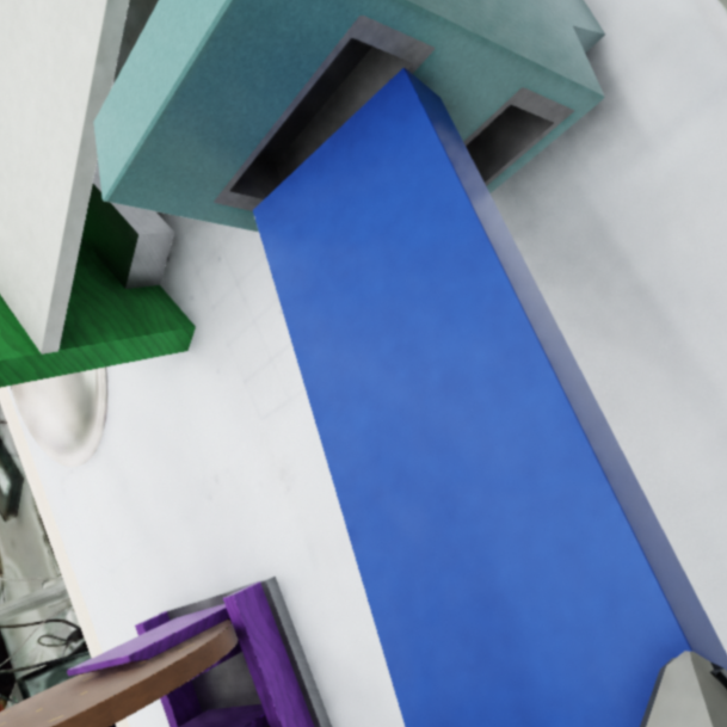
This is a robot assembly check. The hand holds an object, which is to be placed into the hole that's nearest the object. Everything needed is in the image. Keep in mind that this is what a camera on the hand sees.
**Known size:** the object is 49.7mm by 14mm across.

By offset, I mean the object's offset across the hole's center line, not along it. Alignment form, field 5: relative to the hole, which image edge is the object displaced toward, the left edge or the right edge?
Right edge

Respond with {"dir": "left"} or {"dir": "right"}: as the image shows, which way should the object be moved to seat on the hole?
{"dir": "left"}

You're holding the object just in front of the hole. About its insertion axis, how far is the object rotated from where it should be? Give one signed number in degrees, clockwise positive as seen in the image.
+13°

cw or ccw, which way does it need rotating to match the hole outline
ccw

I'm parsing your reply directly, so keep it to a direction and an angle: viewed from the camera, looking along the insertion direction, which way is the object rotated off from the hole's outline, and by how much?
clockwise 13°

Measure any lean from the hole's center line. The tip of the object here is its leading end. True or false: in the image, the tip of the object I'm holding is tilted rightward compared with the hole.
False

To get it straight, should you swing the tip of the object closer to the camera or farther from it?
closer

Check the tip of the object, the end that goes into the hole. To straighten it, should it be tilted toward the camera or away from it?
Toward the camera

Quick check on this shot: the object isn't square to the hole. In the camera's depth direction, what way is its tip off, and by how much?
Away from the camera, 7°

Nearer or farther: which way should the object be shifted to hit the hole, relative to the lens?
Nearer
